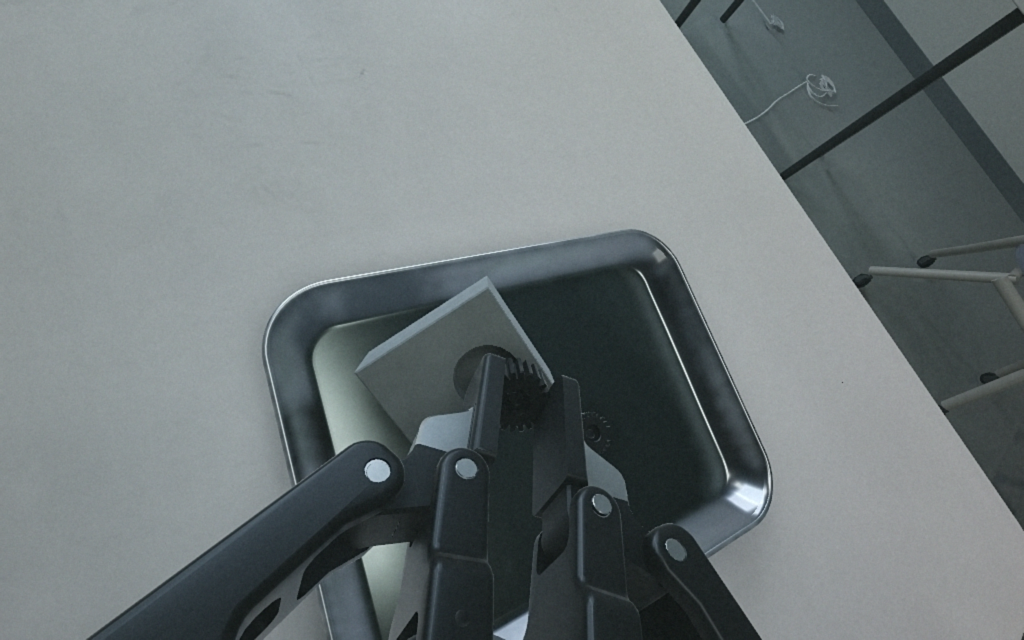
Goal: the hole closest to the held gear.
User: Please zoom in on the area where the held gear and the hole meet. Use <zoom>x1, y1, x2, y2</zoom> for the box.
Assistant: <zoom>420, 310, 610, 500</zoom>
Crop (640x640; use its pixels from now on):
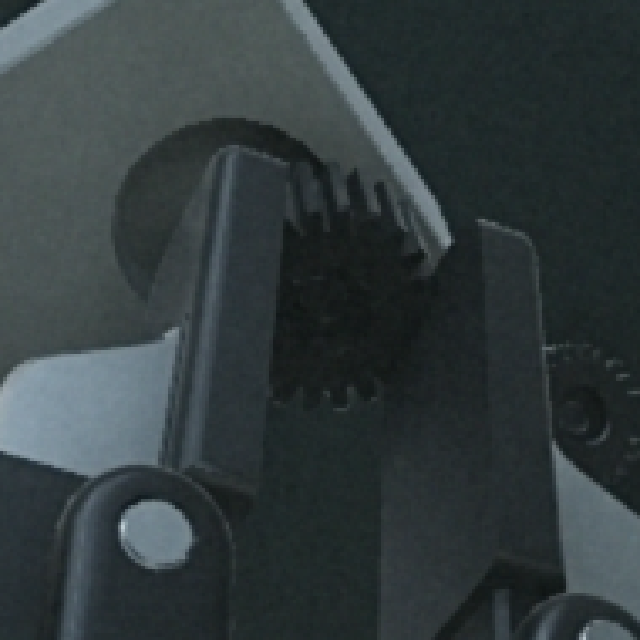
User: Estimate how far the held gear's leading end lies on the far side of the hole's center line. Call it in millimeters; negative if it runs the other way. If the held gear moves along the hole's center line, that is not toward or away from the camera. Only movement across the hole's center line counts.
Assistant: 3
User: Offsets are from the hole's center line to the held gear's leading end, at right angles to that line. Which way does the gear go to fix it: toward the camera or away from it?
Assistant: Toward the camera, 3 mm.
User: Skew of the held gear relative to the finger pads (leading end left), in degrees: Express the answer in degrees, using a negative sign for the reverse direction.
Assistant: 0
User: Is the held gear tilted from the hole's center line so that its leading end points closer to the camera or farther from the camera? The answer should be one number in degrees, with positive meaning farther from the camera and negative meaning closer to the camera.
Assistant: -2
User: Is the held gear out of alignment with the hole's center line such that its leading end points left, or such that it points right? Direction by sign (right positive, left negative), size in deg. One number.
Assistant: -1
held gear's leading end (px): (316, 257)
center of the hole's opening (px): (227, 228)
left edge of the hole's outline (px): (112, 242)
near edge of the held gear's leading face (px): (305, 158)
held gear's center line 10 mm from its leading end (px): (325, 303)
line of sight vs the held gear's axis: 26°
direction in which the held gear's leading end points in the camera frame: [-0.08, -0.30, 0.95]
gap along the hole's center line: 3 mm
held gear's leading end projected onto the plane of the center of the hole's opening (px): (313, 246)
